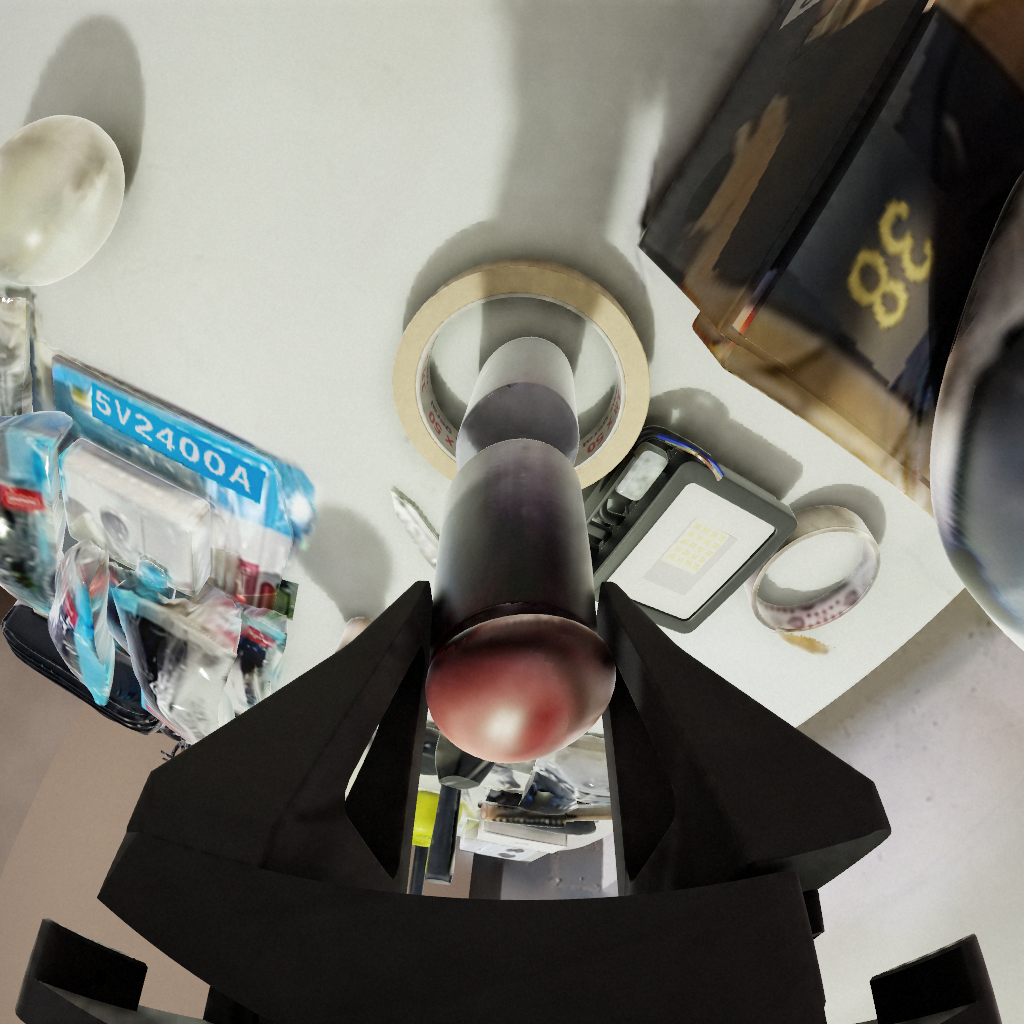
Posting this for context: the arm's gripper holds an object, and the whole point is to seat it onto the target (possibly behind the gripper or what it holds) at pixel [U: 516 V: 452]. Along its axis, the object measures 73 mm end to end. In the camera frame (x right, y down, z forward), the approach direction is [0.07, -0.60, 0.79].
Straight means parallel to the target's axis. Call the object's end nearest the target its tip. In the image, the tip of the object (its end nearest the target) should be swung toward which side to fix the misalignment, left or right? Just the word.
right
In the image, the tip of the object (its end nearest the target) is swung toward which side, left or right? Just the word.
left
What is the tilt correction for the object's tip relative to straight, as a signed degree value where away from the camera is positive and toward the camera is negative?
-4°
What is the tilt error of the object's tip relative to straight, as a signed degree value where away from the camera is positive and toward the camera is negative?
+4°
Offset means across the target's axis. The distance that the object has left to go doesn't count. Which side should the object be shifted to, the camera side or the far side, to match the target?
The camera side, 6.4 mm.
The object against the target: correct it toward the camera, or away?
toward the camera
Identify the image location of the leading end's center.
x=511, y=513
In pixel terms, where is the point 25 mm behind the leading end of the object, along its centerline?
x=511, y=568
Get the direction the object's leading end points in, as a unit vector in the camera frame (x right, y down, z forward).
[0.00, -0.56, 0.83]
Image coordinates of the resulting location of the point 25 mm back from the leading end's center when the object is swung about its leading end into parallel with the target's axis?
x=504, y=572
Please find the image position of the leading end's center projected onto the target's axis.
x=510, y=495
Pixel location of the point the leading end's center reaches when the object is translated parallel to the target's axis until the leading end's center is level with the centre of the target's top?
x=516, y=469
